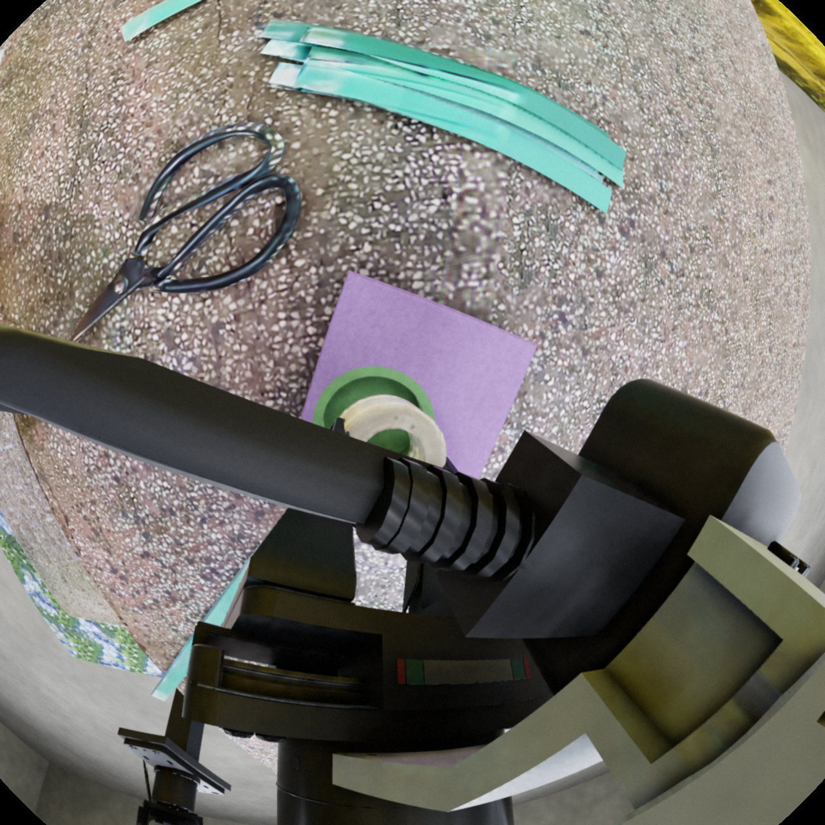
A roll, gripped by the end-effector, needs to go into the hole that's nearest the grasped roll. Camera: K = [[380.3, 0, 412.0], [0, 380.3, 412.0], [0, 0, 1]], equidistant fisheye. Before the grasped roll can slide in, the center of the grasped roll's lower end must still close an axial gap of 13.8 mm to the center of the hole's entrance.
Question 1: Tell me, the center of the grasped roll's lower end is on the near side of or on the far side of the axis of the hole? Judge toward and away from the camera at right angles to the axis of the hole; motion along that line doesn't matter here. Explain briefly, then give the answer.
Leading end at [381, 445], hole at [374, 426]
Gap along the axis ≈ 13.8 mm
Pushed straight in, it lands at [377, 432]
Its miss has a component of 6.8 px to the far side
Scale that way ≈ 2.15 px/mm
Offset = 6.8 / 2.15 = 3.2 mm
So: Far side
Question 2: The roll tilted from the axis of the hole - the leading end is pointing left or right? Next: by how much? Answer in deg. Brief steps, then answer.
Leading end at [381, 445]
10 mm back along its center line: [387, 453]
If it were straight, that would be at [384, 455]
The difference has a component of 3.7 px right
At about 2.65 px/mm, that's 3.7 / 2.65 = 1.4 mm
Its tail end leans asin(1.4 / 10) = 8° that way, so its leading end points left
So: 8° left
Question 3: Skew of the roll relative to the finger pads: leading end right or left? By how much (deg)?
Can't tell exactly from this view: somewhere between 7° left and 26° right. A closer look or another angle would help.
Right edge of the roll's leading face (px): [429, 430]
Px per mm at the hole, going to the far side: 2.2
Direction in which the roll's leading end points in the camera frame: [-0.30, -0.25, 0.92]
